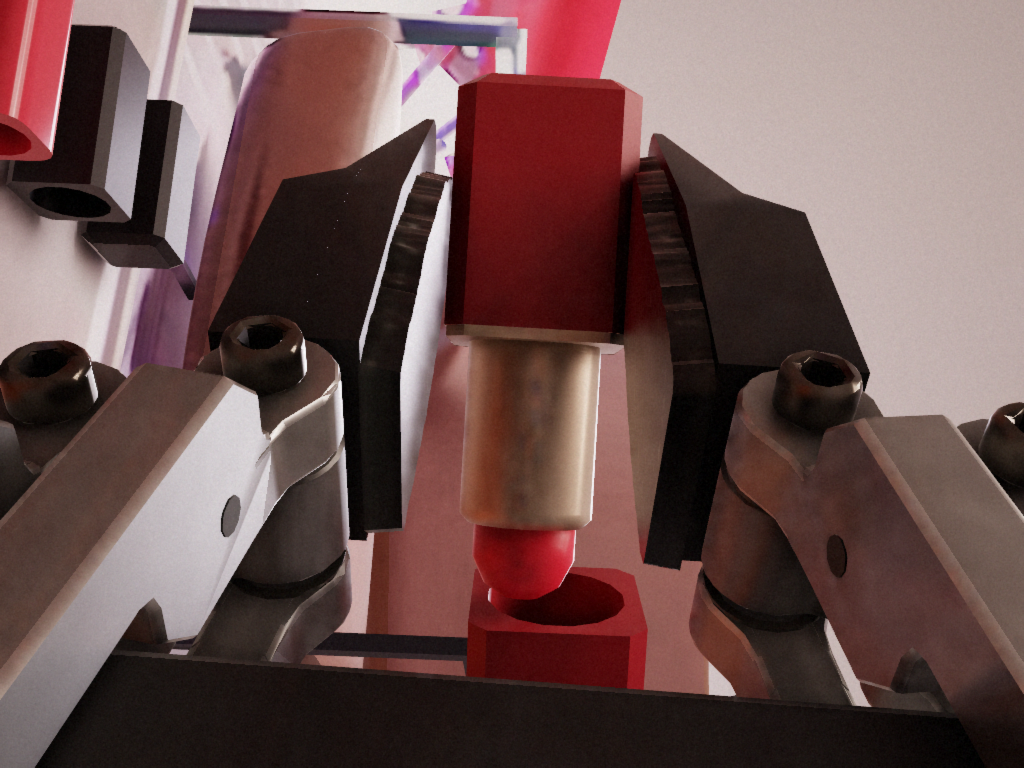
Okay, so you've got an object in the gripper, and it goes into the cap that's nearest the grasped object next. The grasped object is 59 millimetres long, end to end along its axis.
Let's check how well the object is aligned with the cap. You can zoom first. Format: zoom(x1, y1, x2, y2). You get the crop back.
zoom(190, 208, 750, 768)
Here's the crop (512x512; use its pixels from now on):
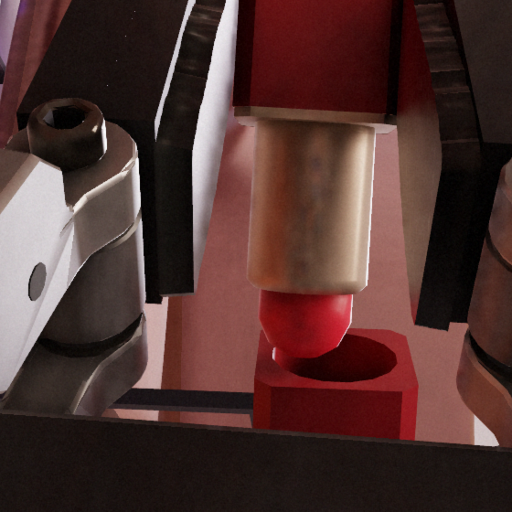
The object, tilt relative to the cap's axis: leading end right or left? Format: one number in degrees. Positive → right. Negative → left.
-1
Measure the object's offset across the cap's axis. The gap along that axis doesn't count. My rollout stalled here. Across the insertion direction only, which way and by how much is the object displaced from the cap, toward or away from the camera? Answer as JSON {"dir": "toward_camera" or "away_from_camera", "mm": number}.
{"dir": "toward_camera", "mm": 5.0}
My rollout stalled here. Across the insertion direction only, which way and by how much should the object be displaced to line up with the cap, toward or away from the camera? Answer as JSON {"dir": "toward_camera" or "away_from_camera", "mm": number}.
{"dir": "away_from_camera", "mm": 5.0}
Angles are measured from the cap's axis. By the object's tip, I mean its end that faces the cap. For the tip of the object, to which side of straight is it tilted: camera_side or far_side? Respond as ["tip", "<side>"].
["tip", "camera_side"]
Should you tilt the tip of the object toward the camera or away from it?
away
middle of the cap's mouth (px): [334, 355]
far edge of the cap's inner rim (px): [334, 332]
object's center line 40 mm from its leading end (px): [320, 45]
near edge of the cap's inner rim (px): [334, 382]
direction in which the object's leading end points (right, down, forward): [-0.06, 1.00, -0.03]
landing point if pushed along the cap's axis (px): [301, 369]
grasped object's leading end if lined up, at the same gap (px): [335, 342]
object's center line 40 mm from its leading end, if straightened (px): [315, 42]
